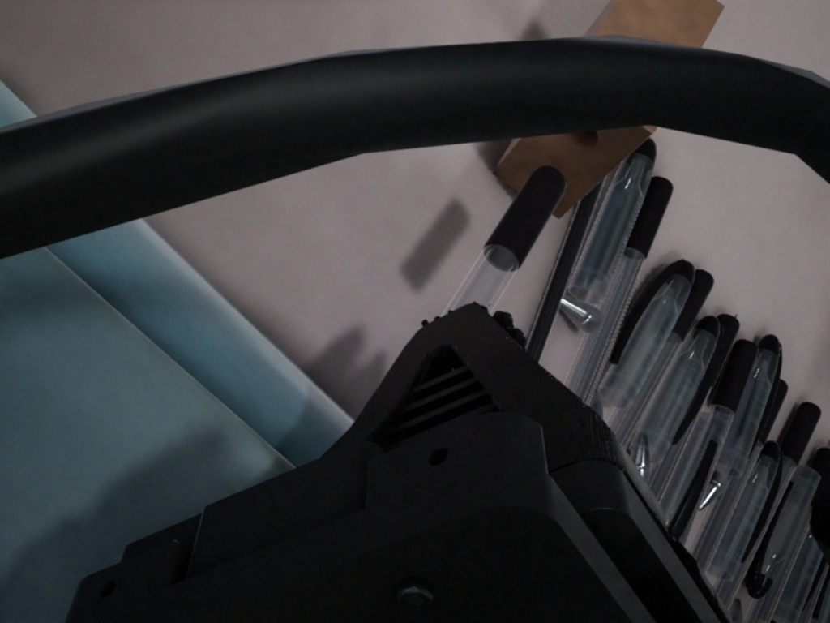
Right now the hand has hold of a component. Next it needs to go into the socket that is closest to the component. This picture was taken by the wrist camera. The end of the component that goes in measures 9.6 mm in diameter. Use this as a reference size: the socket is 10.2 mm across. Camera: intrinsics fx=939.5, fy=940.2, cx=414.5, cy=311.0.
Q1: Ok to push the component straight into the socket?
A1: No. Swing the component's tail end 9° away from the camera, pivoting on its leading end. Then push it straight in.
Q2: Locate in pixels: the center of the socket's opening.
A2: (579, 132)
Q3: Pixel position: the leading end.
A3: (551, 177)
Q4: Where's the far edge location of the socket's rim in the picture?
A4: (573, 143)
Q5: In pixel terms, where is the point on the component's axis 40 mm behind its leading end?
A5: (479, 293)
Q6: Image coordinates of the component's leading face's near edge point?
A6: (557, 166)
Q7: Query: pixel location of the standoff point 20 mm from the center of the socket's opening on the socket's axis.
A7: (544, 191)
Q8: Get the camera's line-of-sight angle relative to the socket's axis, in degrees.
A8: 54°
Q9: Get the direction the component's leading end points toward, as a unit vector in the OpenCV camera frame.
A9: [0.47, -0.72, 0.51]
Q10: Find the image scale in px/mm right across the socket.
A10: 4.0
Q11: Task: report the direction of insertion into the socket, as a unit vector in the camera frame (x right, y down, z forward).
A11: [0.49, -0.79, 0.37]
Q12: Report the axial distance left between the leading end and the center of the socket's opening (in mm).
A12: 16 mm
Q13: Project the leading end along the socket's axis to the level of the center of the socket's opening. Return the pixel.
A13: (578, 131)
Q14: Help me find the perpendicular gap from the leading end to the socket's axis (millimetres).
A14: 1 mm
